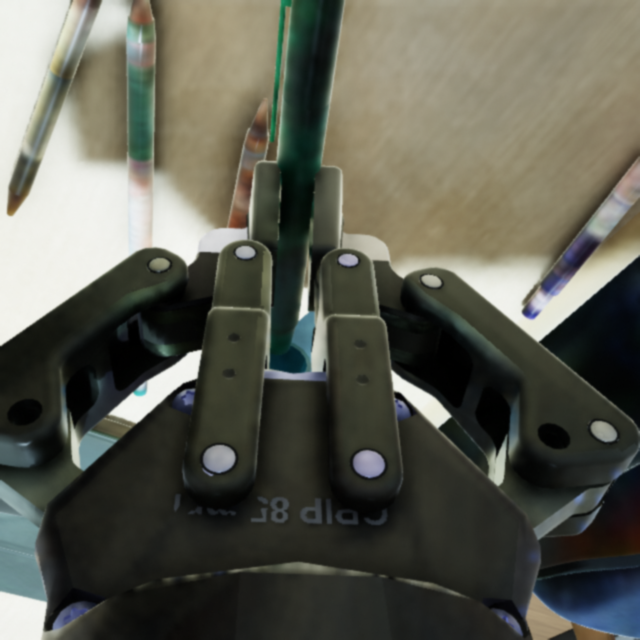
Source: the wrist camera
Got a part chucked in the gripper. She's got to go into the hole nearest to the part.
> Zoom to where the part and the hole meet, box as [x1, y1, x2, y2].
[180, 230, 370, 420]
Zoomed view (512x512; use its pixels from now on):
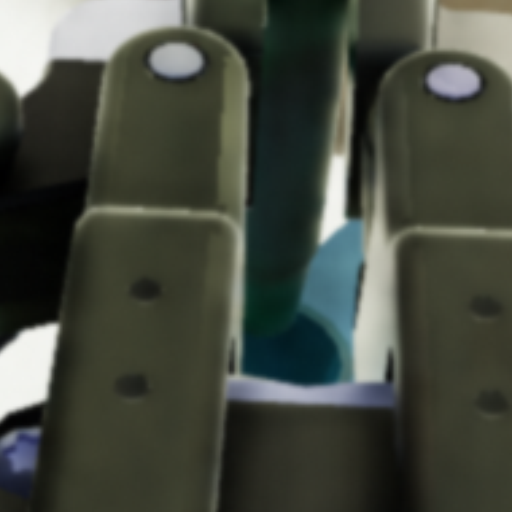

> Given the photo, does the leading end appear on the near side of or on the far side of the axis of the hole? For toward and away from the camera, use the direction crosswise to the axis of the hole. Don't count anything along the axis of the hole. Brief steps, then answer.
Leading end at (262, 310), hole at (277, 354)
Gap along the axis ≈ 3.5 mm
Pushed straight in, it lands at (256, 328)
Its miss has a component of 17.8 px to the far side
Scale that way ≈ 5.66 px/mm
Offset = 17.8 / 5.66 = 3.1 mm
So: far side

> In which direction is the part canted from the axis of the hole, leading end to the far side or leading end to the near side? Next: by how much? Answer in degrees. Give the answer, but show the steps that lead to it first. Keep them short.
Leading end at (262, 310)
50 mm back along its center line: (297, 18)
If it were straight, that would be at (364, 7)
The difference has a component of 27.1 px to the near side
At about 5.5 px/mm, that's 27.1 / 5.5 = 4.9 mm
Its back end leans asin(4.9 / 50) = 6° that way, so its leading end points to the far side
So: 6 deg to the far side

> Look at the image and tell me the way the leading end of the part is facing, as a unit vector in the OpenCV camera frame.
[-0.12, 0.66, 0.74]

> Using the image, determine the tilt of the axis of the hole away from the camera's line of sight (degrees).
44

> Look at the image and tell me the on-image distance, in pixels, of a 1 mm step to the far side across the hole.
5.7
